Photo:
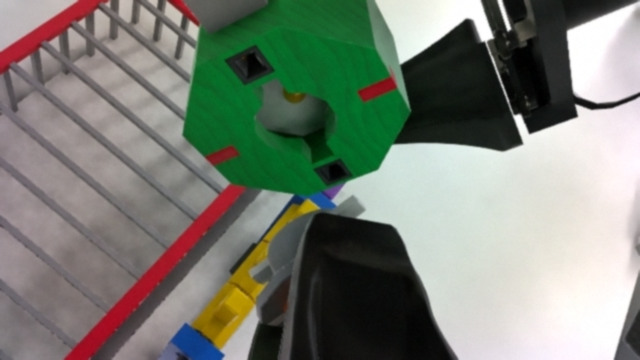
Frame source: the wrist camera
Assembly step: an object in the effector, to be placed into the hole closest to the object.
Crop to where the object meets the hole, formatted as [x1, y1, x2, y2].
[150, 40, 470, 360]
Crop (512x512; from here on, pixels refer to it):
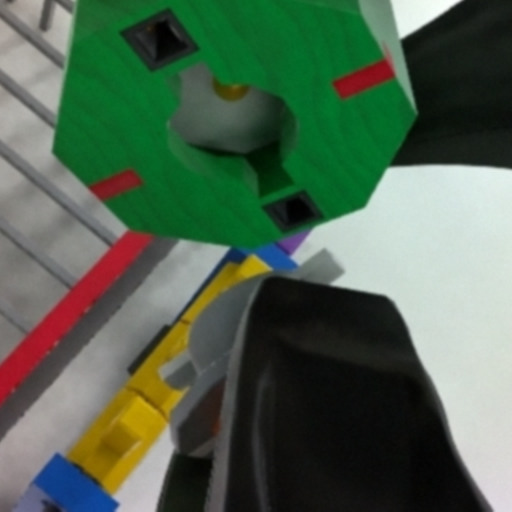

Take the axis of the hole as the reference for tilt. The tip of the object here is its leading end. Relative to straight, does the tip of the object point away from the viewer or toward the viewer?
toward

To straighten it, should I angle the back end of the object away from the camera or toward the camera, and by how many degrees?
Toward the camera, 9 degrees

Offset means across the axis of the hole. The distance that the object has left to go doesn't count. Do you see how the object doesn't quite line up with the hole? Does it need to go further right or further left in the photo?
It needs to go further left.

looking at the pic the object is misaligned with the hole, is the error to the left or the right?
to the right
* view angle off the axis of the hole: 44 degrees

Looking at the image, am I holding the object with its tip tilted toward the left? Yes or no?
Yes
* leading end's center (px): (245, 308)
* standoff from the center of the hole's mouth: 39.8 mm
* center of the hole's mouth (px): (233, 134)

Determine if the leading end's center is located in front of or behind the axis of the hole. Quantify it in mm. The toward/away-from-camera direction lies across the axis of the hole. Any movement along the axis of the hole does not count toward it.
2.2 mm behind

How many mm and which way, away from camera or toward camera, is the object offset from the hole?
2.2 mm away from the camera.
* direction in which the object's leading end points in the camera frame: [-0.47, -0.75, 0.47]
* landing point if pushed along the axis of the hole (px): (237, 142)
